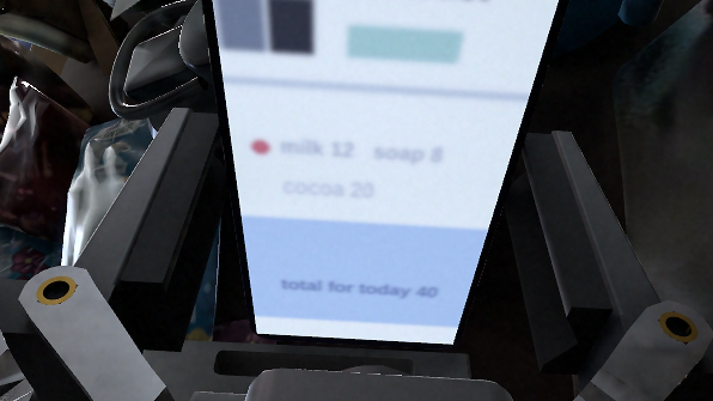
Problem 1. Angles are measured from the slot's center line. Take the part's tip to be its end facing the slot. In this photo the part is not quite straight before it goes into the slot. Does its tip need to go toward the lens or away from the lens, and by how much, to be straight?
Toward the lens, 1.5°

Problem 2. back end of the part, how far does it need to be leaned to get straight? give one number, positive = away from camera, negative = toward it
+1.5°

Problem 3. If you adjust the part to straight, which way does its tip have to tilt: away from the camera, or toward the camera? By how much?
Toward the camera, 1.5 degrees

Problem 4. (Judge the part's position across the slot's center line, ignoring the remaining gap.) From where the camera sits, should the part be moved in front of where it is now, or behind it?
in front

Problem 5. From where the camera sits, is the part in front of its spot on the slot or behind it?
behind

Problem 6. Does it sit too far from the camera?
Yes.

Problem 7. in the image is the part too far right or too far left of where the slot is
too far right
